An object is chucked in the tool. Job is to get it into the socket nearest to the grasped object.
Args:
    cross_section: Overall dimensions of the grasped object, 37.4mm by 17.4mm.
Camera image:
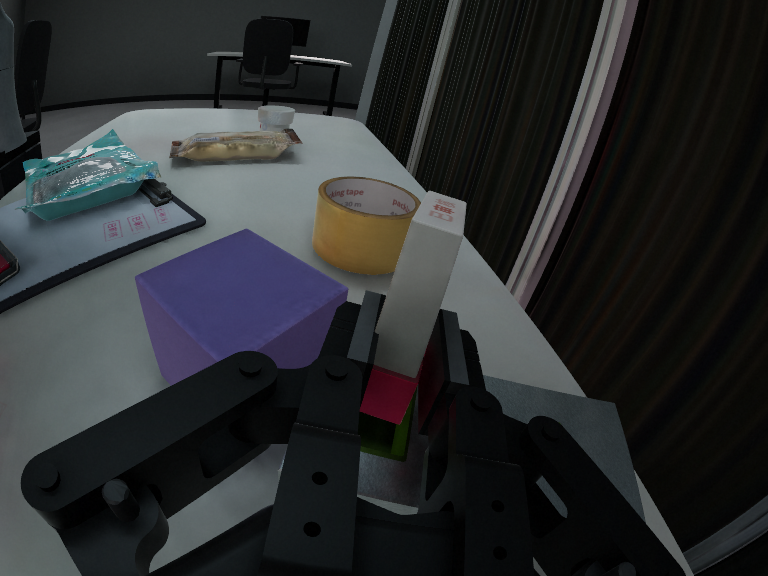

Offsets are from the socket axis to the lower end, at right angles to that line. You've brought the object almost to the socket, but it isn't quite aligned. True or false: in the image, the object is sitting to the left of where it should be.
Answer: True
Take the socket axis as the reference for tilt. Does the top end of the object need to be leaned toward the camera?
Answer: Yes
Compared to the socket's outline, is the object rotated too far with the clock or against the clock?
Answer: with
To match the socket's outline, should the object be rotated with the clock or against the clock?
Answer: against
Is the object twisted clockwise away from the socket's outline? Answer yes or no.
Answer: Yes
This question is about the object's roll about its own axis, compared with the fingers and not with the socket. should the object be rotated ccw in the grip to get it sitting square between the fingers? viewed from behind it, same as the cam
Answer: yes
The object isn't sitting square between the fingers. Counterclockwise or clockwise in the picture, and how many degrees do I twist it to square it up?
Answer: Counterclockwise, 9°
